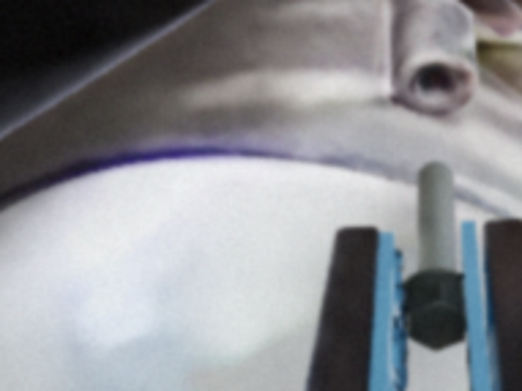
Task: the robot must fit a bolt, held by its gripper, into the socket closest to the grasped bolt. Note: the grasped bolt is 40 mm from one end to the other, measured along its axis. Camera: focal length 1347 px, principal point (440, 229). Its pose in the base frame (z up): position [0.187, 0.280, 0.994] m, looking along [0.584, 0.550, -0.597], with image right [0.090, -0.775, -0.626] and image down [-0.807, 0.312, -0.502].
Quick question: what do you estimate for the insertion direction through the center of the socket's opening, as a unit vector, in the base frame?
[0.99, 0.15, 0.00]
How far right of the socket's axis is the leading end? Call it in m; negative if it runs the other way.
-0.0002
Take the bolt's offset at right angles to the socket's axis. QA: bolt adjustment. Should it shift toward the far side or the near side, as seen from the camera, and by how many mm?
Near side, 3.1 mm
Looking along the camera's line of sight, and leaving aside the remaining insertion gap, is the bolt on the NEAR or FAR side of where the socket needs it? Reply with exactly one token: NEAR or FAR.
FAR
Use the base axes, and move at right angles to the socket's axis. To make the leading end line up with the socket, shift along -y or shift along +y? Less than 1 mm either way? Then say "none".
-y
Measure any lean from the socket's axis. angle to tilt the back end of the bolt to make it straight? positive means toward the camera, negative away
-14°
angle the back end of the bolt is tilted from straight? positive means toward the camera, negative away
+14°
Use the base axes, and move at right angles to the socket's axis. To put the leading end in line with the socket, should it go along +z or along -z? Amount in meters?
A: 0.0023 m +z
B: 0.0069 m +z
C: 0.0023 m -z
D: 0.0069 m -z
A
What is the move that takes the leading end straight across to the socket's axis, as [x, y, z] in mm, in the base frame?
[0.3, -2.1, 2.3]
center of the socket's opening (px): (434, 86)
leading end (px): (435, 175)
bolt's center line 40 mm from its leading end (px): (437, 328)
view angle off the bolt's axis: 32°
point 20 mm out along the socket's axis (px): (437, 171)
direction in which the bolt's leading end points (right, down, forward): [-0.01, -0.57, 0.82]
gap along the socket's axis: 0.0179 m
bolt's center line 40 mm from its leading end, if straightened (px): (442, 376)
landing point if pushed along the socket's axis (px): (433, 99)
